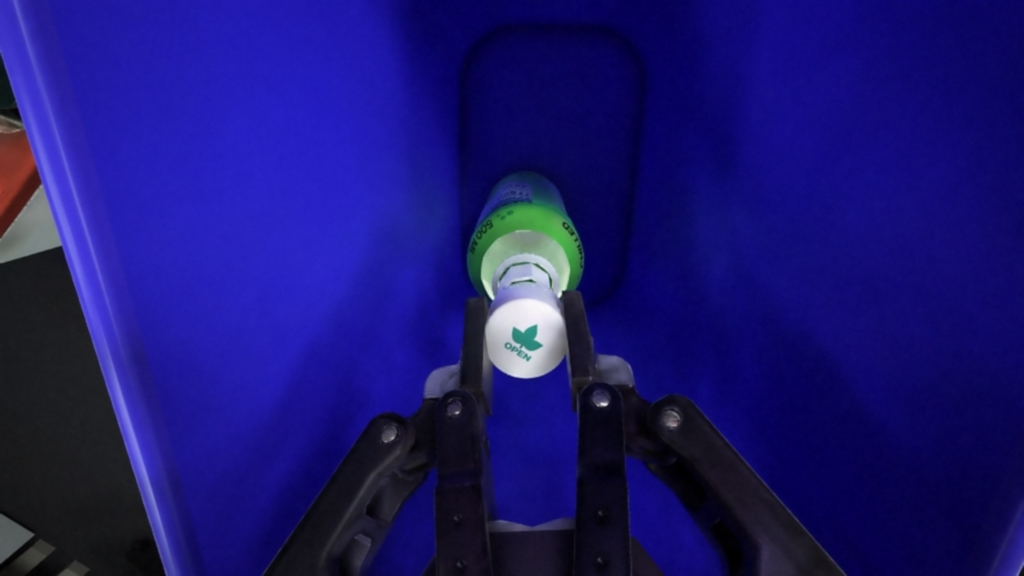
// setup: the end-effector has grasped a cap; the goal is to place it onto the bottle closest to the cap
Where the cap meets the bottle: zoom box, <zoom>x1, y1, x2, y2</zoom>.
<zoom>460, 230, 610, 380</zoom>
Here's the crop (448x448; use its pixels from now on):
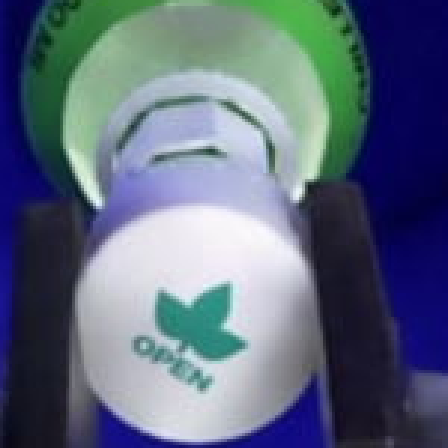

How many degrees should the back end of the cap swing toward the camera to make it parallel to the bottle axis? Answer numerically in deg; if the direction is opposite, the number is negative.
-6

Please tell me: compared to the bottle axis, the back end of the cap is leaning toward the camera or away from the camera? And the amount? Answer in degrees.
Toward, 6°
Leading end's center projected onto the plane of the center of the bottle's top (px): (197, 203)

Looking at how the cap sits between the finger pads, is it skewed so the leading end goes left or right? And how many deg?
0°

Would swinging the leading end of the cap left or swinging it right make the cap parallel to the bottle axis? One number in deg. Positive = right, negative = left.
-1
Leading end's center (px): (198, 265)
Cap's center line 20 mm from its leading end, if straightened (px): (199, 341)
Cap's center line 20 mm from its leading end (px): (196, 325)
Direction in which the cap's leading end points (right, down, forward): [0.05, -0.28, 0.96]

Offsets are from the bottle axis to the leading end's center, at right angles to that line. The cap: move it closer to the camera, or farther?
Farther

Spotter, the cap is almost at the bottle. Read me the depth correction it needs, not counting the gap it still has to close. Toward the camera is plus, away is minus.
-1.9 mm
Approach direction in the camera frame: [0.03, -0.37, 0.93]
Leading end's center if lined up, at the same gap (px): (195, 278)
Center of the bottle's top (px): (195, 215)
